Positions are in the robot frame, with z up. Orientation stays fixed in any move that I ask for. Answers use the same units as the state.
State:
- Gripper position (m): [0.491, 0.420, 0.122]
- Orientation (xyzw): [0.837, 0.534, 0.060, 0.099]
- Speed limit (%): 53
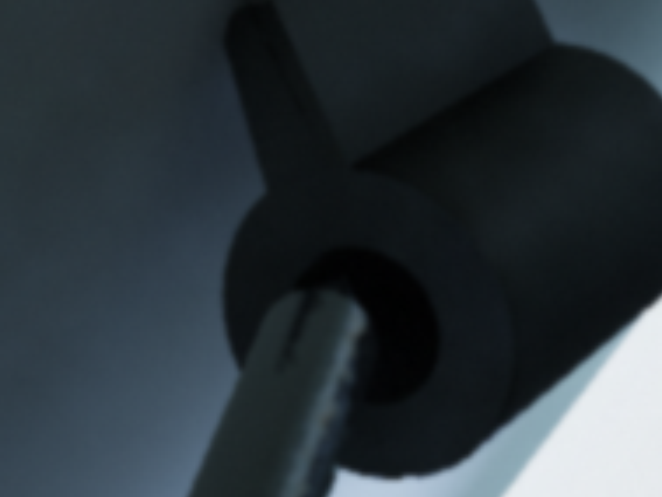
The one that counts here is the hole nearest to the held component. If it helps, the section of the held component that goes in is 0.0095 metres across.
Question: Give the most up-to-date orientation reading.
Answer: [0.837, 0.534, 0.060, 0.099]

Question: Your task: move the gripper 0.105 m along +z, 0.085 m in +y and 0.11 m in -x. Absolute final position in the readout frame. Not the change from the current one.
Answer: [0.381, 0.505, 0.227]
